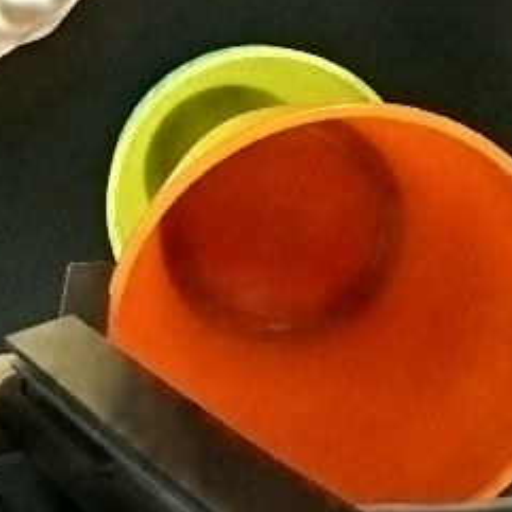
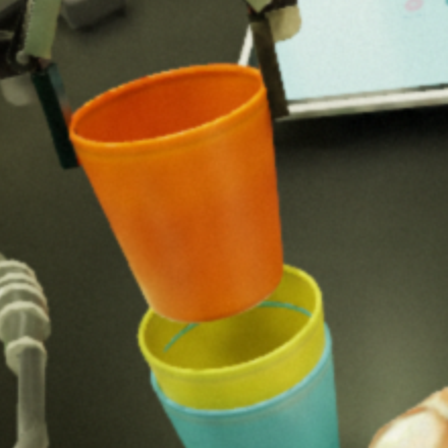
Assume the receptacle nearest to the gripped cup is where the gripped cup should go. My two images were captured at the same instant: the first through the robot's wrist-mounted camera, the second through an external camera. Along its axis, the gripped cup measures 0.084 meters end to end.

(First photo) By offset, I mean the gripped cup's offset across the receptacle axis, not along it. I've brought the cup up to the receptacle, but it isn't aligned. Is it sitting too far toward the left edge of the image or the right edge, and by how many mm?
The right edge, 2 mm

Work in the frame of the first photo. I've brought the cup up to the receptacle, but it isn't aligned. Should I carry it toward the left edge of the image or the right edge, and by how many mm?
The left edge, 2 mm

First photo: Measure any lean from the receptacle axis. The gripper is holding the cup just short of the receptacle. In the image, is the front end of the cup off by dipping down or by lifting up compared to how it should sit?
up

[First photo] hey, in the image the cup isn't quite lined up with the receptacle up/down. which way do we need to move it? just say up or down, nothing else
up
